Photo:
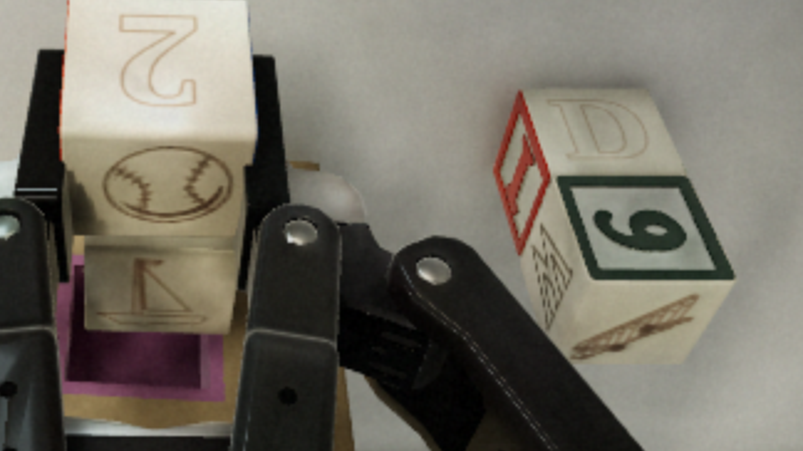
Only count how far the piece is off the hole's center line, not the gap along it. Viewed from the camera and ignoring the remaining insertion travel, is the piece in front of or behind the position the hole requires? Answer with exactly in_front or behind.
in_front
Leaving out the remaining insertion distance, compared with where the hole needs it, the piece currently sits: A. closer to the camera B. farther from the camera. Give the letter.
A
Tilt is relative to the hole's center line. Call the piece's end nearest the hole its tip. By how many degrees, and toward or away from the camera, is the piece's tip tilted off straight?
7 degrees, away from the camera.
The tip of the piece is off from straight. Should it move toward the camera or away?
toward
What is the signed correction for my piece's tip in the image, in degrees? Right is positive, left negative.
-2°
